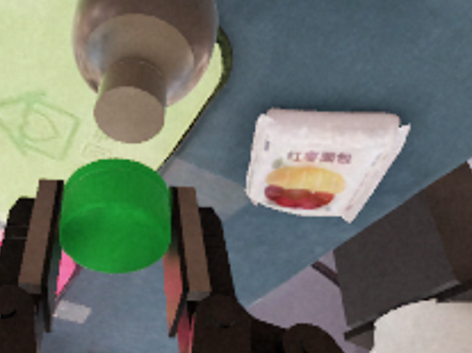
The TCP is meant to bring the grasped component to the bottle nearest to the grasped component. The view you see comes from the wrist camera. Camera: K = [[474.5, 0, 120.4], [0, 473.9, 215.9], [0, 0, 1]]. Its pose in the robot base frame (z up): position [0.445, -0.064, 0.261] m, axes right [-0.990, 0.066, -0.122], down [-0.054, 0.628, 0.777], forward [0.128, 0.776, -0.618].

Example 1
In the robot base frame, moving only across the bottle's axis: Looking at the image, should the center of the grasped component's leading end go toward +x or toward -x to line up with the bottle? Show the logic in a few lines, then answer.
Move to the right ≈ -0.3 mm, along [-0.98, 0.19, 0.00]
Move away from the viewer ≈ 6.7 mm, along [0.19, 0.98, 0.00]
x: -0.3 × -0.98 + 6.7 × 0.19 = 1.6 mm
So: +x

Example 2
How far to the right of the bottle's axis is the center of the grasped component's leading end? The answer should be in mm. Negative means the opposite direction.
0.3

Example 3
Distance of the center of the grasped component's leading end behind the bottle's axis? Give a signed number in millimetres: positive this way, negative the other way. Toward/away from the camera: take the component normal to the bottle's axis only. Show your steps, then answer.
Leading end at (116, 196), bottle at (128, 117)
Gap along the axis ≈ 43.3 mm
Pushed straight on, it lands at (132, 102)
Its miss has a component of 15.1 px toward the viewer
Scale that way ≈ 2.26 px/mm
Offset = 15.1 / 2.26 = 6.7 mm
So: -6.7

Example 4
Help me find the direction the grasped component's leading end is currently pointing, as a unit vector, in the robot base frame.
[0.11, 0.05, -0.99]

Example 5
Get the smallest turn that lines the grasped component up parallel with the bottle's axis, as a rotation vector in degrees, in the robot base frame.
[-3, 6, 0]

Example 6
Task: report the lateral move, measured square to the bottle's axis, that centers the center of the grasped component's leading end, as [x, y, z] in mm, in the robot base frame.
[1.5, 6.5, 0.0]
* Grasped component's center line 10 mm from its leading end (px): (115, 222)
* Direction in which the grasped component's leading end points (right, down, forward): [0.01, -0.74, 0.67]
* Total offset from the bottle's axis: 6.7 mm
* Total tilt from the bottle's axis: 7 deg
